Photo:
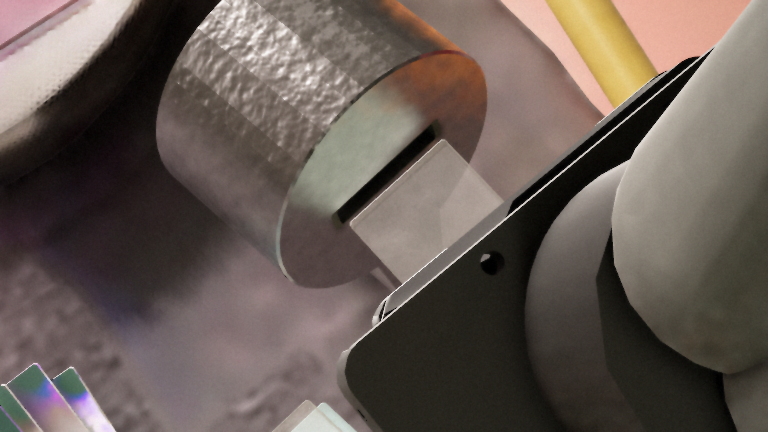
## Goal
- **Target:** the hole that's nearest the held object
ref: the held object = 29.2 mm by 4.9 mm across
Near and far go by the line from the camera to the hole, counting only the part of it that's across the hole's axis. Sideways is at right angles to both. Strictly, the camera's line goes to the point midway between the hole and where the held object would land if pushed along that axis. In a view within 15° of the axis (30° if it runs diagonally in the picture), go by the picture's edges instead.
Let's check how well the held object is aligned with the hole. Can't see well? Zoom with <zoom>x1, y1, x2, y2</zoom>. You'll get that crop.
<zoom>310, 60, 510, 260</zoom>
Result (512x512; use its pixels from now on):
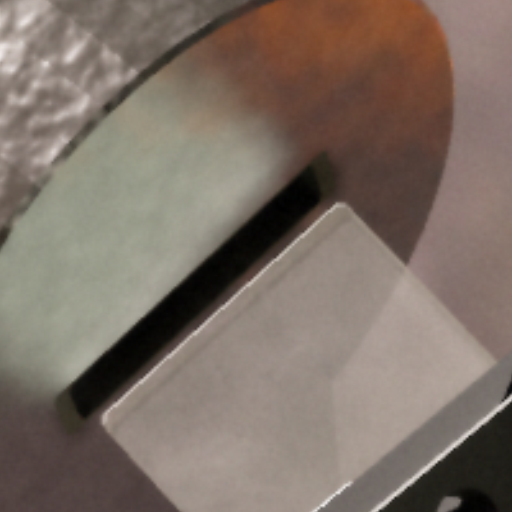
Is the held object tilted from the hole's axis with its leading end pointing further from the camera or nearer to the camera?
Nearer
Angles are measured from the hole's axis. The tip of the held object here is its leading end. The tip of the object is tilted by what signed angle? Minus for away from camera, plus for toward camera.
+10°
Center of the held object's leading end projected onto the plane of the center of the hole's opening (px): (195, 292)
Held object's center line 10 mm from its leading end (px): (296, 393)
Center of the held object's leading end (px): (223, 315)
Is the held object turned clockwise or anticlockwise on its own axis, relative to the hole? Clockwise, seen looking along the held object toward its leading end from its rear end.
Anticlockwise
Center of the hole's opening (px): (197, 292)
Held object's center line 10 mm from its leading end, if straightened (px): (300, 378)
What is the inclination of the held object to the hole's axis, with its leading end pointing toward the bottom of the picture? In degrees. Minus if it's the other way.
-7
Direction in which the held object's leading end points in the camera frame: [-0.65, -0.70, 0.31]
